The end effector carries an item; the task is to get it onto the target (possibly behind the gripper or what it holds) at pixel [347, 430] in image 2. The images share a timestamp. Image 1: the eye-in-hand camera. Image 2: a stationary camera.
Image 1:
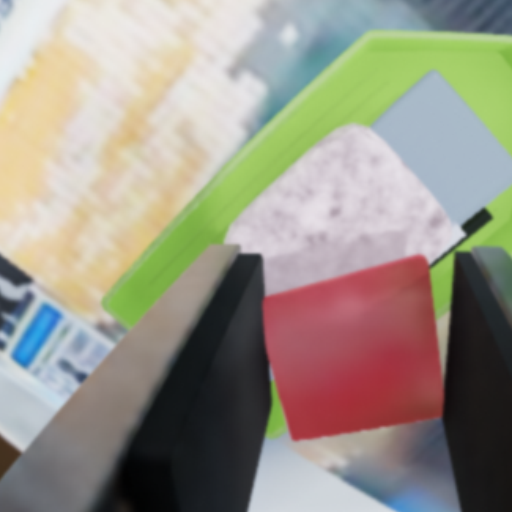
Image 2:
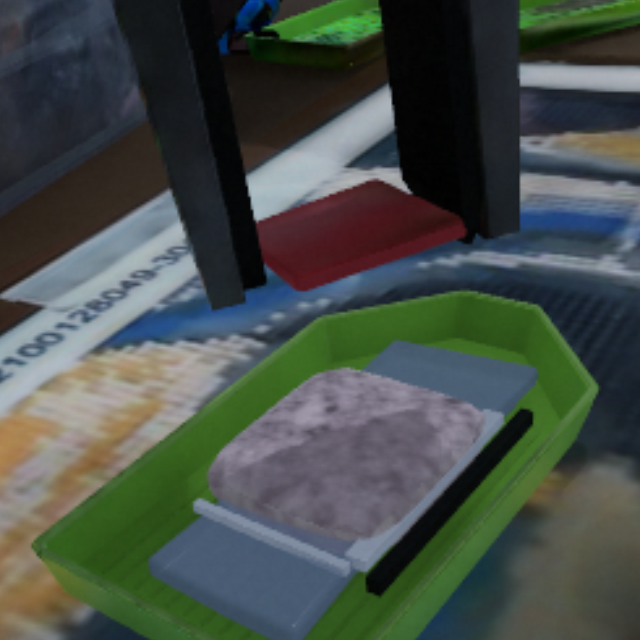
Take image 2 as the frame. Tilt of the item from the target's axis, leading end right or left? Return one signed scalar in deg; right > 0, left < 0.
5
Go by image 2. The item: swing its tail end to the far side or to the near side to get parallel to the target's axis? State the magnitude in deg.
near side, 3 degrees
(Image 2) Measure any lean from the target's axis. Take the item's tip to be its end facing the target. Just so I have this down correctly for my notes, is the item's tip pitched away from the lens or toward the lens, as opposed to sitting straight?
Toward
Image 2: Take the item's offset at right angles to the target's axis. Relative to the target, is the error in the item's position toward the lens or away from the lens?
Toward the lens
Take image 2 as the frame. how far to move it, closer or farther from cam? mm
farther, 2 mm
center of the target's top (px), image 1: (339, 245)
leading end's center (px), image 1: (353, 351)
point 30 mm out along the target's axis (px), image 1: (351, 334)
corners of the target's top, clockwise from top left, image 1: (218, 250), (356, 126), (458, 241), (325, 347)
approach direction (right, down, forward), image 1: [-0.08, -0.46, 0.88]
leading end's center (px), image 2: (343, 238)
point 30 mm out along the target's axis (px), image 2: (336, 237)
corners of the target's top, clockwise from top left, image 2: (201, 459), (329, 356), (490, 402), (370, 526)
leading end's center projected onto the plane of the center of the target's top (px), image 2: (353, 438)
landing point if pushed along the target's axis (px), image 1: (341, 256)
